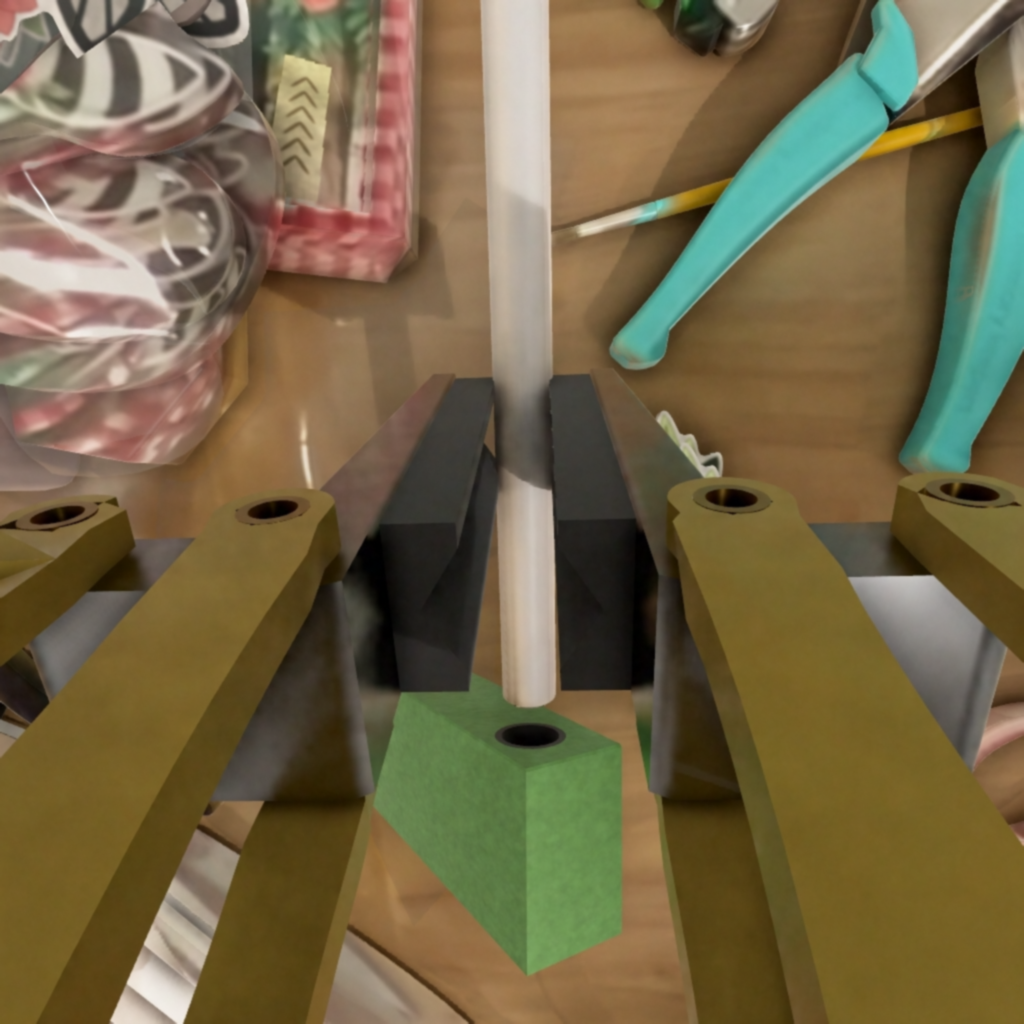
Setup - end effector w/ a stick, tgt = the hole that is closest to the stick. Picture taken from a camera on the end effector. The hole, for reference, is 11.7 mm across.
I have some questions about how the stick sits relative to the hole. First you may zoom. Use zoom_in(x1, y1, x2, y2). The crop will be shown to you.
zoom_in(400, 430, 740, 770)
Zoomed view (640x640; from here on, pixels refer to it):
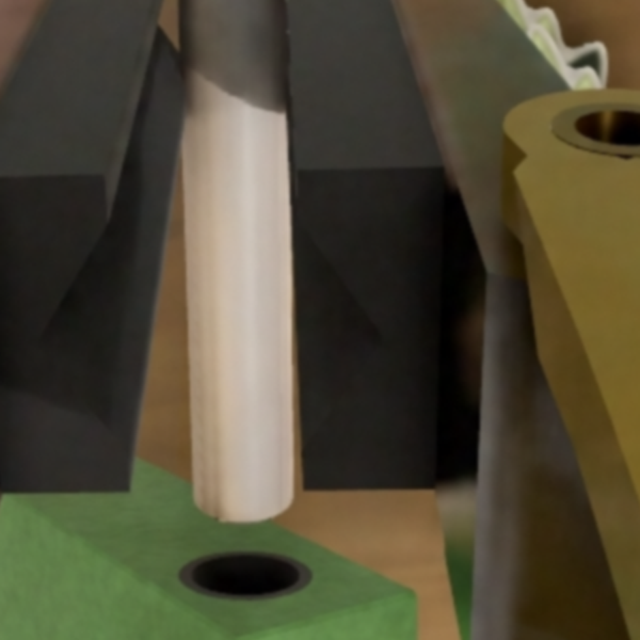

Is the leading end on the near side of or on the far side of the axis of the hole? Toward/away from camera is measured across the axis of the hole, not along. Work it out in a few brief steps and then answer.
Leading end at (243, 500), hole at (245, 574)
Gap along the axis ≈ 6.8 mm
Pushed straight in, it lands at (243, 561)
Its miss has a component of 12.8 px to the far side
Scale that way ≈ 3.3 px/mm
Offset = 12.8 / 3.3 = 3.9 mm
Answer: far side

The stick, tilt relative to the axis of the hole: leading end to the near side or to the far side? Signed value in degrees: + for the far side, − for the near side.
12

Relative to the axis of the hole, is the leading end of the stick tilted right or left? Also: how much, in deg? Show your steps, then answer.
Leading end at (243, 500)
50 mm back along its center line: (234, 54)
If it were straight, that would be at (241, 46)
The difference has a component of 7.1 px left
At about 9.56 px/mm, that's 7.1 / 9.56 = 0.7 mm
Its rear end leans asin(0.7 / 50) = 1° that way, so its leading end points right
Answer: 1° right
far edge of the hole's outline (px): (245, 555)
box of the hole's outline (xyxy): [191, 555, 300, 595]
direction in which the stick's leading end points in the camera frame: [0.03, 0.97, 0.26]
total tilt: 13°
